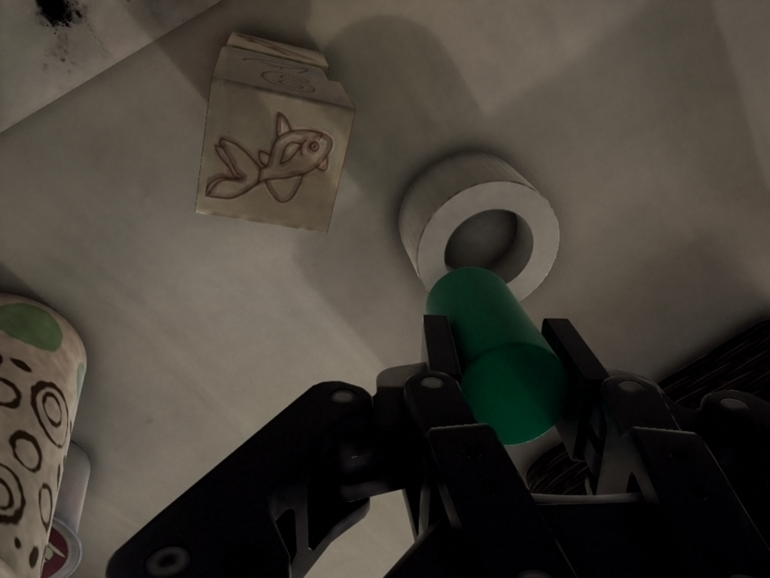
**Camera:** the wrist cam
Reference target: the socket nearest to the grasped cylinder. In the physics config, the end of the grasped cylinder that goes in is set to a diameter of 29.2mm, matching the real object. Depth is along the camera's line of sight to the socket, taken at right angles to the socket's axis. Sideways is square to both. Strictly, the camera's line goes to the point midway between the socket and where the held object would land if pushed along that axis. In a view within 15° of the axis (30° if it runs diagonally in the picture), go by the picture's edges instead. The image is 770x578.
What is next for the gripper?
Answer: Tilt the grasped cylinder's back end 13° away from the viewer, pivoting on its leading end. Move the grasped cylinder 16.2 mm to the right. Then push it straight in.
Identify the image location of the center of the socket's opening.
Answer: (489, 251)
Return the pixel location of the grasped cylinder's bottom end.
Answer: (468, 306)
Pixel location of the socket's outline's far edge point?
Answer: (508, 283)
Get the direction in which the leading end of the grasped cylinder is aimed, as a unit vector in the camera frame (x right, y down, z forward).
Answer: [-0.03, -0.35, 0.94]
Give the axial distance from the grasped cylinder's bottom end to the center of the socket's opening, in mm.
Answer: 21.3
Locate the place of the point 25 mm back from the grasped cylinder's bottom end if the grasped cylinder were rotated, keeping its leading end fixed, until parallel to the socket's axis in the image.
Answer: (492, 349)
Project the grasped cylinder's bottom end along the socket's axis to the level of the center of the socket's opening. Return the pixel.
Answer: (451, 276)
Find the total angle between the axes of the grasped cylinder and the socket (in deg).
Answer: 13
